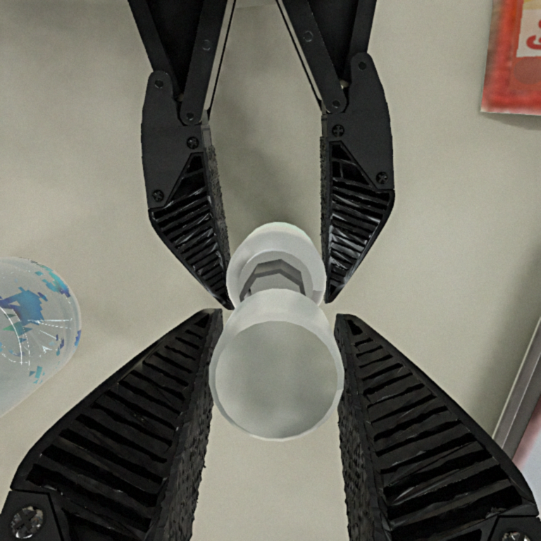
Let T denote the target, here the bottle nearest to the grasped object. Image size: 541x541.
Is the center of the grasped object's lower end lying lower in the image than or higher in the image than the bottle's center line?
lower

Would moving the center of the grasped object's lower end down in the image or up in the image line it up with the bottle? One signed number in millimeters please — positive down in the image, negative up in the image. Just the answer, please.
-3.0

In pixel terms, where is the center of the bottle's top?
(273, 302)

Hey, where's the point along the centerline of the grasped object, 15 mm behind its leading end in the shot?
(277, 361)

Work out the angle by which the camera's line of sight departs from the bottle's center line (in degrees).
12°

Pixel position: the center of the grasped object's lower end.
(277, 342)

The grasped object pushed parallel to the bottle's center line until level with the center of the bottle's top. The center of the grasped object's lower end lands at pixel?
(279, 312)
